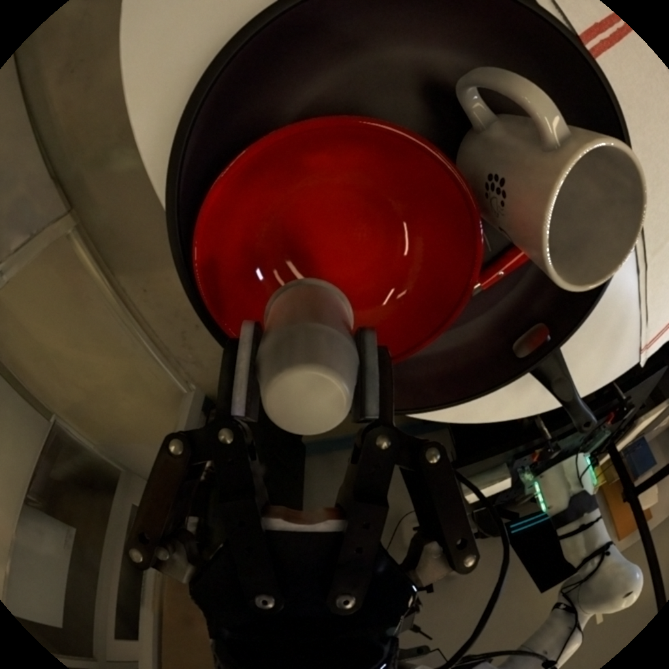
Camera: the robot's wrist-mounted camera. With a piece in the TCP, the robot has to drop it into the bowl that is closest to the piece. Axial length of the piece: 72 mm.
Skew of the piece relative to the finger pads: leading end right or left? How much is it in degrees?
0°

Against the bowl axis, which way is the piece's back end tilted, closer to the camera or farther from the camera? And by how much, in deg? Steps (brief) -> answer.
If it were straight, the piece would be seen about 39° from end-on
It's seen about 22° from end-on
Its back end leans 39 - 22 = 17° closer to the camera, so its leading end points farther from the camera
Answer: closer, 17°

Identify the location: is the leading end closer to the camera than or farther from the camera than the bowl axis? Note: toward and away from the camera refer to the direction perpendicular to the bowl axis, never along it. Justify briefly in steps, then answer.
Leading end at [308, 320], bowl at [343, 276]
Gap along the axis ≈ 14.8 mm
Pushed straight in, it lands at [309, 303]
Its miss has a component of 25.1 px farther from the camera
Scale that way ≈ 1.53 px/mm
Offset = 25.1 / 1.53 = 16.4 mm
Answer: farther

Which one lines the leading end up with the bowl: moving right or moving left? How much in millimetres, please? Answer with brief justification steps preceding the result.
Leading end at [308, 320], bowl at [343, 276]
Gap along the axis ≈ 14.8 mm
Pushed straight in, it lands at [309, 303]
Its miss has a component of 35.5 px left
Scale that way ≈ 1.84 px/mm
Offset = 35.5 / 1.84 = 19.3 mm
Answer: right, 19.3 mm
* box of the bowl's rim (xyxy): [201, 126, 476, 372]
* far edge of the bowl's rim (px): [343, 372]
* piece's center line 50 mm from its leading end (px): [307, 370]
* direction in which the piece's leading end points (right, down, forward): [-0.07, -0.41, 0.91]
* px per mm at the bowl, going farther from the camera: 1.6
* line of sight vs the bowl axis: 31°
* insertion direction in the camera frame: [-0.05, -0.67, 0.74]
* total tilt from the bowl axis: 18°
